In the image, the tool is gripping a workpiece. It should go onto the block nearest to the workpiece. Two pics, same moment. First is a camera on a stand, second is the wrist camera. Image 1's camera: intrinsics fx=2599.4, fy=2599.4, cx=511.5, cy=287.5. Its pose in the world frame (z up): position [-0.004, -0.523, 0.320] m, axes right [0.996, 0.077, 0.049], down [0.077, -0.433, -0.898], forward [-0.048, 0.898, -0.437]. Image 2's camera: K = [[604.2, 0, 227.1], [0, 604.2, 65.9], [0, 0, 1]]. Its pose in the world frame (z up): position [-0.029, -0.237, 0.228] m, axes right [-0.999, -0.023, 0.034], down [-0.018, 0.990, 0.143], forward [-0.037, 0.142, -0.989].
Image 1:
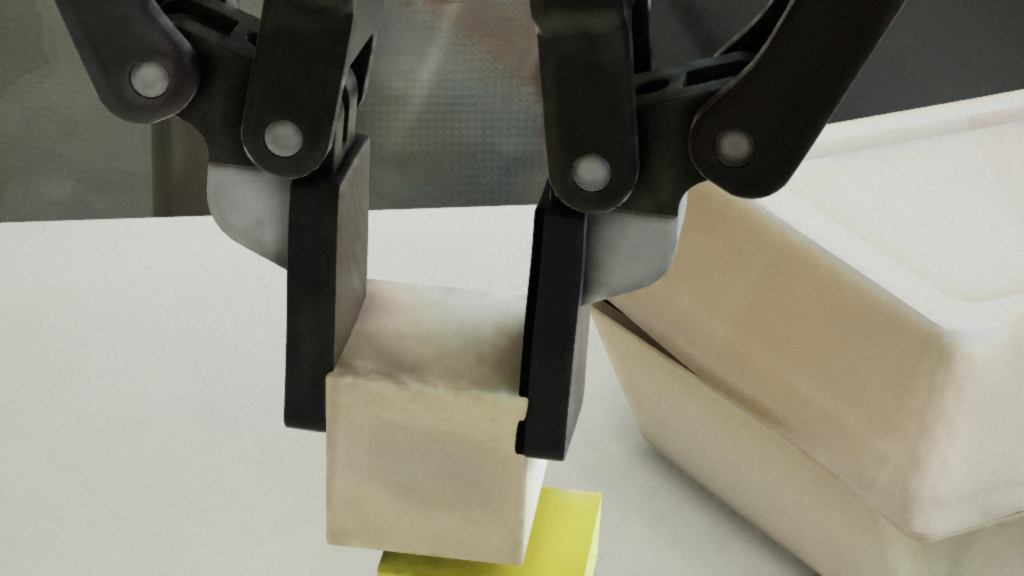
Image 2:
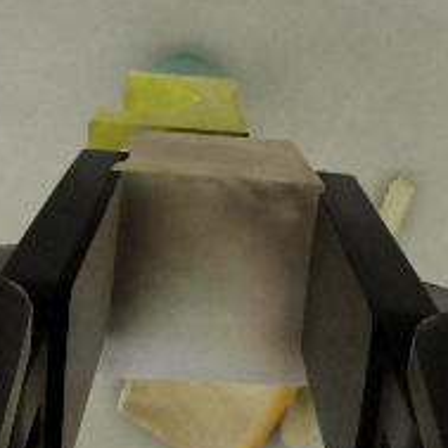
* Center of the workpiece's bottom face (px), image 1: [440, 501]
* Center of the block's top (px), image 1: [492, 529]
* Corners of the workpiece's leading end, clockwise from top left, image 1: [363, 439], [548, 459], [522, 568], [324, 546]
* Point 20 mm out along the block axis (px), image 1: [499, 410]
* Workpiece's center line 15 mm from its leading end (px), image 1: [442, 415]
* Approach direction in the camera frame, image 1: [-0.05, 0.90, 0.44]
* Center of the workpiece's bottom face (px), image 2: [207, 212]
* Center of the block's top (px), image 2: [164, 204]
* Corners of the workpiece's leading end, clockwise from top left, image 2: [133, 128], [293, 140], [279, 294], [121, 284]
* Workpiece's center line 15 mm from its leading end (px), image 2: [208, 243]
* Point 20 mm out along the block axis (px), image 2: [155, 252]
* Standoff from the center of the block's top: 0.41 cm
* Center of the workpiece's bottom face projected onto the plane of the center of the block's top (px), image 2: [207, 204]
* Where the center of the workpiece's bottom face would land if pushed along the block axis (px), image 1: [439, 525]

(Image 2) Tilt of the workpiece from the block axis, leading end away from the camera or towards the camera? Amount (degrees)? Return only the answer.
4° away

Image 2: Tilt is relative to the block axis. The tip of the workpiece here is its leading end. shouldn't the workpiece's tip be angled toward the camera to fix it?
yes

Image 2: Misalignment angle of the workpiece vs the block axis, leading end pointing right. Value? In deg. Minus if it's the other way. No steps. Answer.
0

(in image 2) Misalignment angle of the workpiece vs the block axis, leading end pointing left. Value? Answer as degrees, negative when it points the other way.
0

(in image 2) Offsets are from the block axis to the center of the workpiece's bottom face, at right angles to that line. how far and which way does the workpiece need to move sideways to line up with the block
7.9 mm left

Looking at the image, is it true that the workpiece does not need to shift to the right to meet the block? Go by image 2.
Yes

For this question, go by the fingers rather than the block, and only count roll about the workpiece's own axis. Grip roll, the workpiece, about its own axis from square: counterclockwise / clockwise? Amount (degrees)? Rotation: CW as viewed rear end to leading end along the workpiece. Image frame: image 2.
1° counterclockwise
